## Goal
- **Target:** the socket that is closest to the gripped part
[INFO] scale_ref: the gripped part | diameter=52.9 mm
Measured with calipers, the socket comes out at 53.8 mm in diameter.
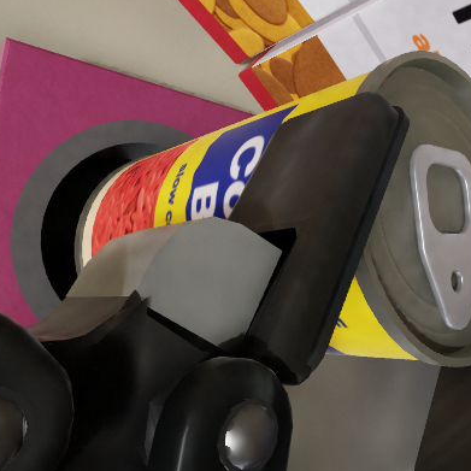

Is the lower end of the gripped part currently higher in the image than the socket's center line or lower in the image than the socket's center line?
lower
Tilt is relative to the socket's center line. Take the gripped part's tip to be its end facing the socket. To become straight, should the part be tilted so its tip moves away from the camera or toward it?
It should be tilted so its tip moves away from the camera.
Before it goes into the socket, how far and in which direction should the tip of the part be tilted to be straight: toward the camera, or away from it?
5° away from the camera
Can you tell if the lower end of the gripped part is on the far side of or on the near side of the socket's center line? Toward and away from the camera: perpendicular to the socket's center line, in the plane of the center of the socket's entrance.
far side
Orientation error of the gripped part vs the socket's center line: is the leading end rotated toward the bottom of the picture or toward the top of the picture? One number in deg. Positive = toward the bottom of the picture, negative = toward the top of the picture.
1
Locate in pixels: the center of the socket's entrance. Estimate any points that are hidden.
(148, 237)
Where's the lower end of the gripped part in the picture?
(172, 247)
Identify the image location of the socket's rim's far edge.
(232, 227)
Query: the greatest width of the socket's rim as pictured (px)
195 px
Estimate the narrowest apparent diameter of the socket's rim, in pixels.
191 px
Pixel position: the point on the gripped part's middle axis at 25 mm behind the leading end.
(224, 239)
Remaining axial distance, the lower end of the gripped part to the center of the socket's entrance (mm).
3.6 mm
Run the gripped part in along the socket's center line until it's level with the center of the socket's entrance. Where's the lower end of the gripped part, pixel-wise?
(166, 248)
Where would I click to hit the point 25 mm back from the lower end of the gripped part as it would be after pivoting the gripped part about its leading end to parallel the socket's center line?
(217, 243)
